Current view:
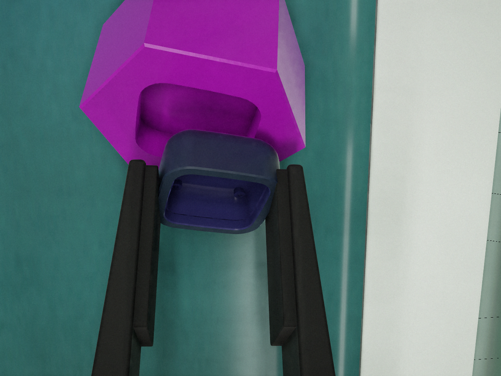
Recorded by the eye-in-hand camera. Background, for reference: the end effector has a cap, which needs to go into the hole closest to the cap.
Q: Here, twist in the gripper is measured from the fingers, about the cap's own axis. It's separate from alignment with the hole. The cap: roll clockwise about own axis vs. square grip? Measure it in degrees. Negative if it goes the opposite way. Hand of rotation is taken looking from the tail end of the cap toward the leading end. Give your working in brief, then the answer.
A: Across its leading end, its midline runs from (168, 152) to (261, 164)
Square in the fingers, that would run from (167, 157) to (262, 160)
So it's rolled about 10° clockwise
Answer: 10

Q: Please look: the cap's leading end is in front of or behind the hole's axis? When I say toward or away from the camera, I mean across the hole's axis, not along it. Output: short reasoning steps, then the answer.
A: Leading end at (215, 158), hole at (195, 129)
Gap along the axis ≈ 2.9 mm
Pushed straight in, it lands at (216, 150)
Its miss has a component of 18.2 px away from the viewer
Scale that way ≈ 2.17 px/mm
Offset = 18.2 / 2.17 = 8.4 mm
Answer: behind

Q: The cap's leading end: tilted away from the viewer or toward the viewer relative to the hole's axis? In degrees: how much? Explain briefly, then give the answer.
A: Leading end at (215, 158)
10 mm back along its center line: (215, 188)
If it were straight, that would be at (212, 188)
The difference has a component of 0.4 px toward the viewer
At about 1.95 px/mm, that's 0.4 / 1.95 = 0.2 mm
Its tail end leans asin(0.2 / 10) = 1° that way, so its leading end points away from the viewer
Answer: 1 degree away

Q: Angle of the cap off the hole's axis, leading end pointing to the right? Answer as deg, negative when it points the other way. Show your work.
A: Leading end at (215, 158)
10 mm back along its center line: (215, 188)
If it were straight, that would be at (212, 188)
The difference has a component of 2.9 px to the right
At about 3.66 px/mm, that's 2.9 / 3.66 = 0.8 mm
Its tail end leans asin(0.8 / 10) = 5° that way, so its leading end points to the left
Answer: -5

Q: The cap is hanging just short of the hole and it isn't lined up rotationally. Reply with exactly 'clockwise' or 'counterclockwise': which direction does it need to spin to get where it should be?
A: counterclockwise

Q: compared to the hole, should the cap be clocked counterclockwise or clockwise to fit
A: counterclockwise
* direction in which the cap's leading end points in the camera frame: [-0.03, -0.84, 0.54]
